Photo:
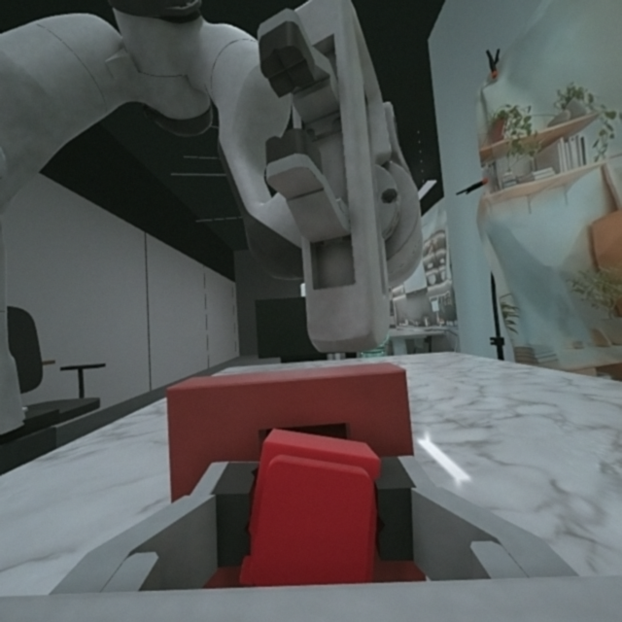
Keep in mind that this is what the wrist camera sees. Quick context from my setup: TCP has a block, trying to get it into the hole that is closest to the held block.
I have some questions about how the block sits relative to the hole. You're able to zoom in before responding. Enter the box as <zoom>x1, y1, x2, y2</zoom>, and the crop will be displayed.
<zoom>210, 400, 420, 610</zoom>
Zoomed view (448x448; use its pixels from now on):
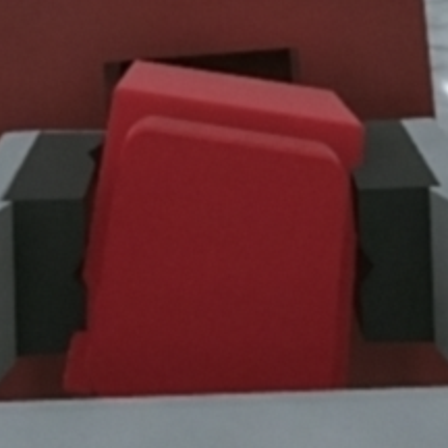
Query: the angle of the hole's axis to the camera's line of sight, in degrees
28.0°
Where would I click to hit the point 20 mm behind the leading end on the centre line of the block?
[221, 255]
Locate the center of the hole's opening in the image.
[208, 155]
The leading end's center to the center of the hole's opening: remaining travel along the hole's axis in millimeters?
7 mm
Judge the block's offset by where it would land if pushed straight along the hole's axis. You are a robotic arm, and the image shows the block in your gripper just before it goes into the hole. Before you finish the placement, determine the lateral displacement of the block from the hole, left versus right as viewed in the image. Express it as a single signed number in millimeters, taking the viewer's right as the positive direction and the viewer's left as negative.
+2 mm
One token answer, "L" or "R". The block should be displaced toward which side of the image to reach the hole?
L
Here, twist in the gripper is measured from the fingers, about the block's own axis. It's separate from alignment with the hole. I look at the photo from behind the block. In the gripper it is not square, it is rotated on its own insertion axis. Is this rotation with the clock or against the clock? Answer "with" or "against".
with
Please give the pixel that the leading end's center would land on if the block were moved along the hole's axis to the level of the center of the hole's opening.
[218, 162]
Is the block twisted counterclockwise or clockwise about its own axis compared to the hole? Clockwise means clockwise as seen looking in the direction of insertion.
clockwise
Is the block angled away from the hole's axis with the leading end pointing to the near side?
no
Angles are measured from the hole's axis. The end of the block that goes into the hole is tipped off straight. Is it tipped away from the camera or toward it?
away
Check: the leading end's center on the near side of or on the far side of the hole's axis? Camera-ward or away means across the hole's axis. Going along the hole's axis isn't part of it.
far side
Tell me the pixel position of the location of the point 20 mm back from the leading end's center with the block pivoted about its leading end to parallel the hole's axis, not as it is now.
[221, 292]
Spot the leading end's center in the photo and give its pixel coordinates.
[219, 188]
